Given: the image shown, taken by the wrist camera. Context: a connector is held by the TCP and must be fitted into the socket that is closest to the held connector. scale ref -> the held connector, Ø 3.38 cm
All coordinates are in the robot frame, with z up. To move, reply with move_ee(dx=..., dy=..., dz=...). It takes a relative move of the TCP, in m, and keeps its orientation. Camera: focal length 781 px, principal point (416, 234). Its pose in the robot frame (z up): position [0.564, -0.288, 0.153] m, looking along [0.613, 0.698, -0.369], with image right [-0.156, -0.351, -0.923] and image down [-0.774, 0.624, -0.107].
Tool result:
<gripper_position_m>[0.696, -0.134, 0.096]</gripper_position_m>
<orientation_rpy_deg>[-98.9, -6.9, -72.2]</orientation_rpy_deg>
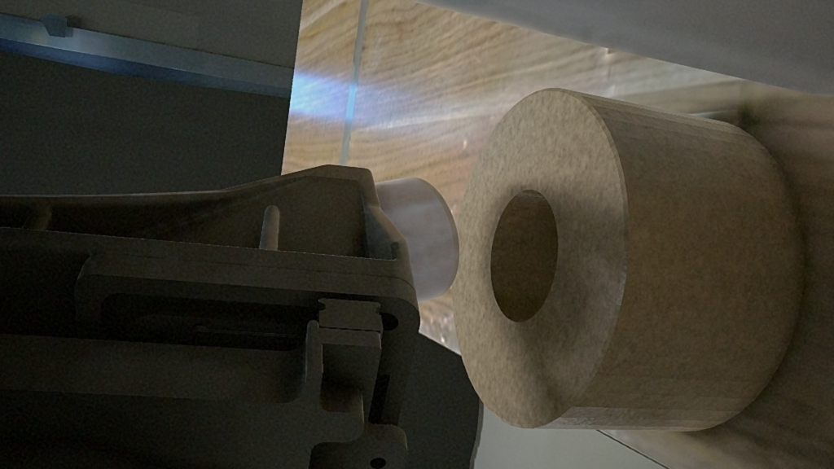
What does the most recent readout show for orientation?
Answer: [-98.9, -6.9, -72.2]
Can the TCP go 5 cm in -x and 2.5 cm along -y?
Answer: move_ee(dx=-0.050, dy=-0.025, dz=0.000)
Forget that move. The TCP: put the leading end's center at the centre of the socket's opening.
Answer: move_ee(dx=-0.012, dy=-0.011, dz=-0.022)
